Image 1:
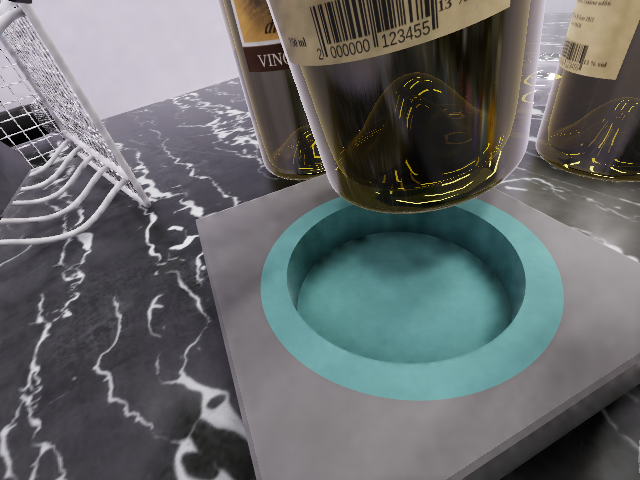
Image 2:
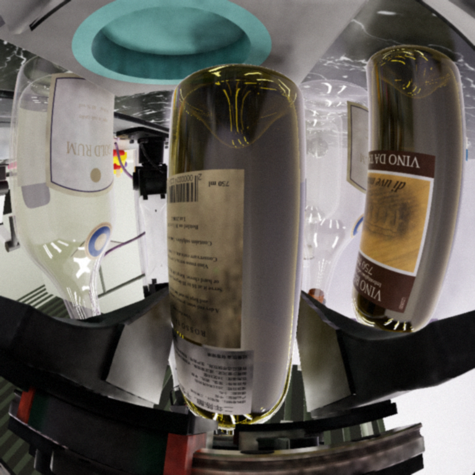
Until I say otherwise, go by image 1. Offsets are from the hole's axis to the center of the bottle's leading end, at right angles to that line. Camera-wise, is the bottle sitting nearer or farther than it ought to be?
farther

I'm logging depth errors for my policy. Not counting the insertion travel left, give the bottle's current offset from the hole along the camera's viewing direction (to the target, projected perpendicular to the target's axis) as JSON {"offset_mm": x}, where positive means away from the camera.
{"offset_mm": 46.2}

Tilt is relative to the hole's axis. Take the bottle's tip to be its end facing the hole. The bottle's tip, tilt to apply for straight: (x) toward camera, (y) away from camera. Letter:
x

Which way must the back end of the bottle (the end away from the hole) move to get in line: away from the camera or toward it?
Away from the camera

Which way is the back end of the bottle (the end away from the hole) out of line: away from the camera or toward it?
Toward it

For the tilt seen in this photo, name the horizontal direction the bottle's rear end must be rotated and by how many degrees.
Right, 8°

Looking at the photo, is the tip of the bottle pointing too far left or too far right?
It's pointing too far right.

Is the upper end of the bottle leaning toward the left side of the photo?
Yes

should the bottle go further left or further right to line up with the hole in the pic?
further left
